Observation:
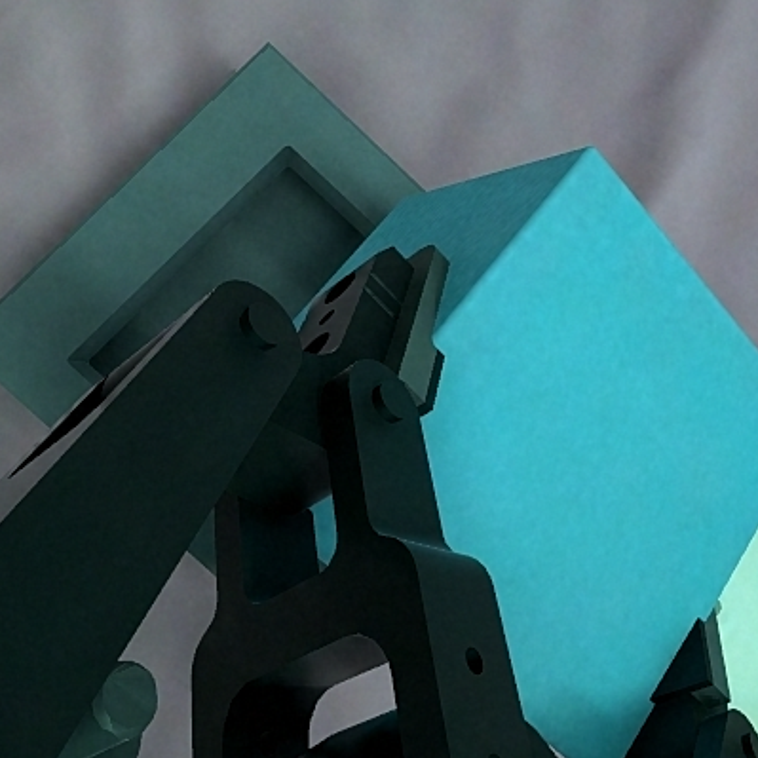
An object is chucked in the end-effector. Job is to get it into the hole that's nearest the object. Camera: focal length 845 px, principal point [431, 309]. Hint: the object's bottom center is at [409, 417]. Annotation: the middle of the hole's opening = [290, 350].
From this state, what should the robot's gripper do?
Tilt the object's top 18° left and 4° up in the image, pivoting on its bottom. Move the object 26.6 mm left and 15.3 mm up in the image. Then push it straight in.
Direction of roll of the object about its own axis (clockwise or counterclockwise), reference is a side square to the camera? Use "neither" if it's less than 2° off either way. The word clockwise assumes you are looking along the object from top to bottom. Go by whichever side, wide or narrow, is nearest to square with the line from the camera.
clockwise
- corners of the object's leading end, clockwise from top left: [401, 193], [589, 394], [415, 638], [180, 444]
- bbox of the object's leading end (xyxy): [180, 193, 589, 638]
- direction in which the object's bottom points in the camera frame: [-0.45, 0.00, 0.89]
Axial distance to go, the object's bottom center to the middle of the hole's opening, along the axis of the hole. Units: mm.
Hard to tell when looking along the axis: roughly 10 to 31 mm. A side view would settle it.
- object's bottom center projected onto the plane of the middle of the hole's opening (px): [401, 414]
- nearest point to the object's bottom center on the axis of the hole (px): [290, 348]
